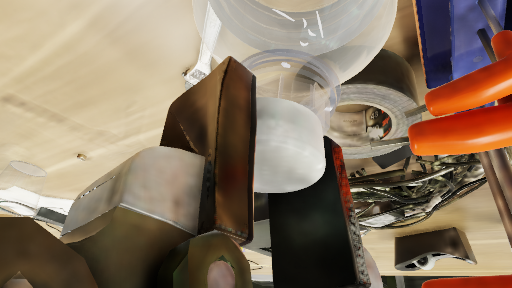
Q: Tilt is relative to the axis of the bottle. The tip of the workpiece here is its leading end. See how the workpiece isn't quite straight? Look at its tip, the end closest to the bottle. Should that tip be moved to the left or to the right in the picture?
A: Right

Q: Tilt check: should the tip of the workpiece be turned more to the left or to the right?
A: right

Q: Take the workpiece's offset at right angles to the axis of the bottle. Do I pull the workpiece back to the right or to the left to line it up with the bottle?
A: right

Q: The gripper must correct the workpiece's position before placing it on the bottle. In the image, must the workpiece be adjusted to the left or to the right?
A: To the right

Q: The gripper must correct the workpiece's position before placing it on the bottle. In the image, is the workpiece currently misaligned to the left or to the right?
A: To the left
